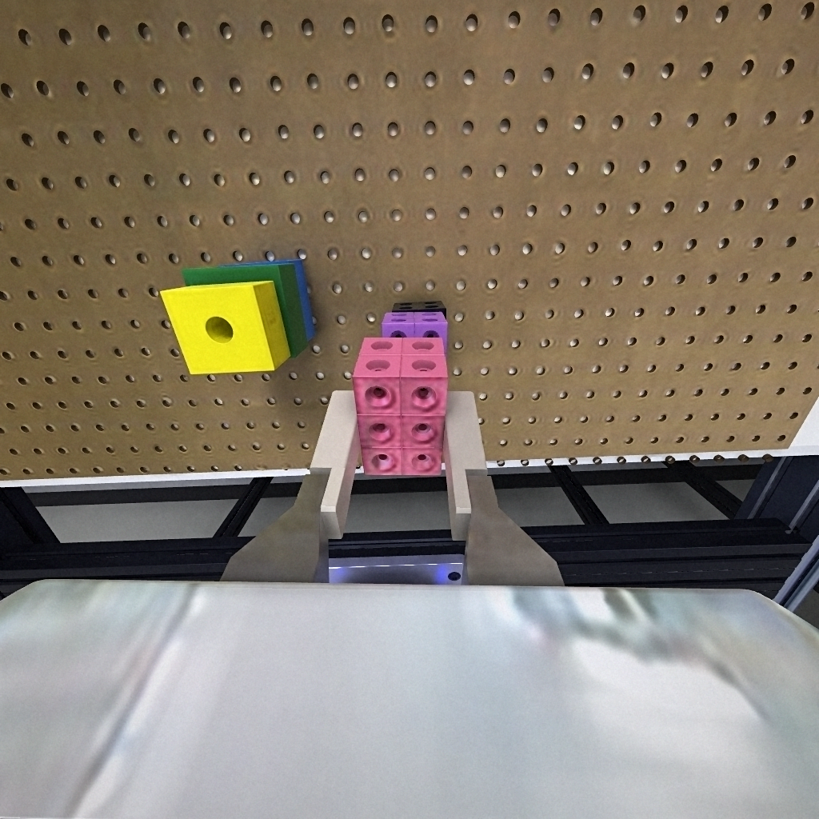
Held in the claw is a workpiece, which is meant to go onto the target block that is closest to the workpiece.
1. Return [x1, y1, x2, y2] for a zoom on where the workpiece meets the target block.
[290, 270, 500, 480]
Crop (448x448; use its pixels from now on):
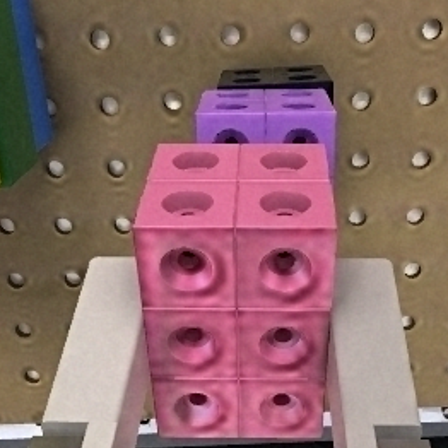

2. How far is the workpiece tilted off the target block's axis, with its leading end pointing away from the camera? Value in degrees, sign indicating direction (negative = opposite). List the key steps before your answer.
Leading end at (242, 248)
30 mm back along its center line: (239, 317)
If it were straight, that would be at (240, 297)
The difference has a component of 20.8 px further from the camera
At about 3.88 px/mm, that's 20.8 / 3.88 = 5.4 mm
Its back end leans asin(5.4 / 30) = 10° that way, so its leading end points nearer to the camera
=> -10

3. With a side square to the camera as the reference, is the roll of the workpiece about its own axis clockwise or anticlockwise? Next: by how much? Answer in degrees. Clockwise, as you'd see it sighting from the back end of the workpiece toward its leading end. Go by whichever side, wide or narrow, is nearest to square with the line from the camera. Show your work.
Across its leading end, its midline runs from (167, 248) to (318, 248)
Square to the camera, that would run from (167, 244) to (318, 252)
So it's rolled about 4° anticlockwise
=> Anticlockwise, 4°

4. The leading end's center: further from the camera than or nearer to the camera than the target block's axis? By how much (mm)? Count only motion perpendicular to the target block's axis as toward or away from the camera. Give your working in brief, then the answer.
Leading end at (242, 248), target block at (265, 210)
Gap along the axis ≈ 30.5 mm
Pushed straight on, it lands at (244, 211)
Its miss has a component of 1.1 px further from the camera
Scale that way ≈ 3.11 px/mm
Offset = 1.1 / 3.11 = 0.4 mm
=> Further, 0.4 mm

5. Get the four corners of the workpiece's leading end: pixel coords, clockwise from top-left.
(157, 142), (324, 143), (313, 336), (175, 335)

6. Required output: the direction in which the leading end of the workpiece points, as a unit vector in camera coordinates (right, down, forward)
[0.02, -0.59, 0.81]
